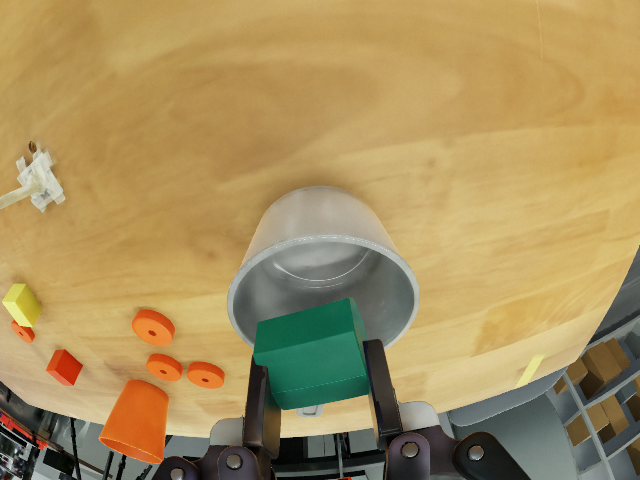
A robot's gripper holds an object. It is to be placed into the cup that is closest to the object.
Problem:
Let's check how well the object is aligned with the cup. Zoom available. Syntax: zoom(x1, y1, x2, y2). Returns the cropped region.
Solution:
zoom(110, 130, 450, 470)
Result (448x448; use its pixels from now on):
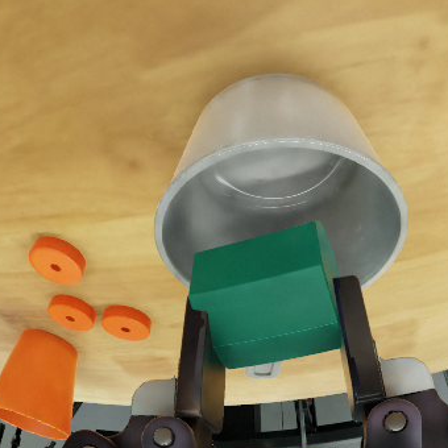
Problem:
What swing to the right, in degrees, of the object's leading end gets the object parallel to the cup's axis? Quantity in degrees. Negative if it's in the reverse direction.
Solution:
0
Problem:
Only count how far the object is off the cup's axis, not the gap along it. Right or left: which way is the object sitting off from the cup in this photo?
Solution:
left
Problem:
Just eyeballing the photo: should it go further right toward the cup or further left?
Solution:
It should go further right.
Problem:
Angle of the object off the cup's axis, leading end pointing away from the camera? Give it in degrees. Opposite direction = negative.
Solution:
0
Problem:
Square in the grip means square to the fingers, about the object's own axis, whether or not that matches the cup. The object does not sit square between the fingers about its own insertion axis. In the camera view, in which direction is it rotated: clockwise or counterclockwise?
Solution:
Counterclockwise
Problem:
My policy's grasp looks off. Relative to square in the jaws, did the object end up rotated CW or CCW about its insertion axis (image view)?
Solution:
CCW
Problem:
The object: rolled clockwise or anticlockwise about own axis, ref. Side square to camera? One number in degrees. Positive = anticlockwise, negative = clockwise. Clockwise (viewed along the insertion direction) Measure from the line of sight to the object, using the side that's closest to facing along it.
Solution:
+18
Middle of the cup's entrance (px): (282, 247)
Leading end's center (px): (272, 250)
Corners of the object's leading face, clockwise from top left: (210, 246), (319, 216), (333, 252), (233, 278)
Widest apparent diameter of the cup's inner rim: 239 px
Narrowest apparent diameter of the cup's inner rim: 161 px
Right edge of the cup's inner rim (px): (399, 237)
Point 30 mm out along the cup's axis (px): (288, 324)
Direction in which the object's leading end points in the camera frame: [-0.05, -0.55, 0.83]
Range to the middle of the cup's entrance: 13.4 cm
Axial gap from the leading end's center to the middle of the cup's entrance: 1.2 mm
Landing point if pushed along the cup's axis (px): (272, 247)
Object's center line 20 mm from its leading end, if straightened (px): (275, 299)
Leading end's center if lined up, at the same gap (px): (282, 250)
